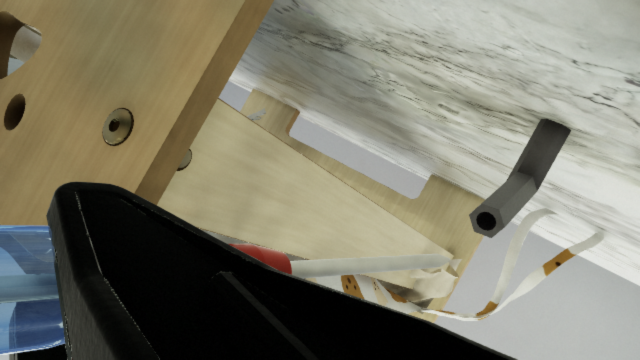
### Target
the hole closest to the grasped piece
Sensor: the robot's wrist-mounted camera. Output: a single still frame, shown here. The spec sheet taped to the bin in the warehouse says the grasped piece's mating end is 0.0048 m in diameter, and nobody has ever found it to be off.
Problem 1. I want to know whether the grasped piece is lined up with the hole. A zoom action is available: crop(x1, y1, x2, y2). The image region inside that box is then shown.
crop(390, 210, 530, 350)
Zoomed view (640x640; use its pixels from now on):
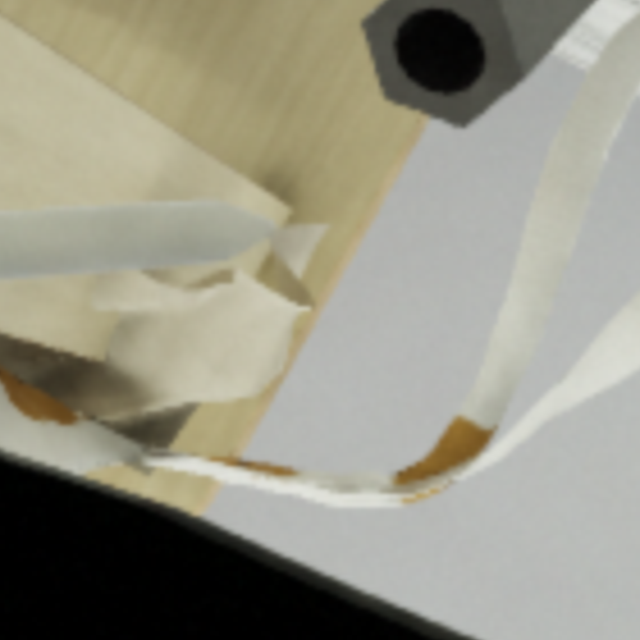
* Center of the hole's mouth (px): (439, 51)
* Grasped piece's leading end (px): (269, 227)
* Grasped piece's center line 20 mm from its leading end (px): (127, 236)
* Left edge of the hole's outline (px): (394, 40)
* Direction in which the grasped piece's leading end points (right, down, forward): [0.70, 0.07, 0.72]
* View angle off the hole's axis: 28 deg
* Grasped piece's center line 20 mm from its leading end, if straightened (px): (162, 333)
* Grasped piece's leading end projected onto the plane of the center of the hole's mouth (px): (416, 80)
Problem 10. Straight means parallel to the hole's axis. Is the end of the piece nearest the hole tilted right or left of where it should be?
right
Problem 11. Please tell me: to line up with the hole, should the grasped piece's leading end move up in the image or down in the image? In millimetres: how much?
3.3 mm up
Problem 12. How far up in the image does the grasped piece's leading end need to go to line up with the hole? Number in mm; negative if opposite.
+3.3
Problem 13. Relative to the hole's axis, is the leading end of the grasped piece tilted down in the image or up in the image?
Down
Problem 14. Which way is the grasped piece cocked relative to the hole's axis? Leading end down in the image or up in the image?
Down
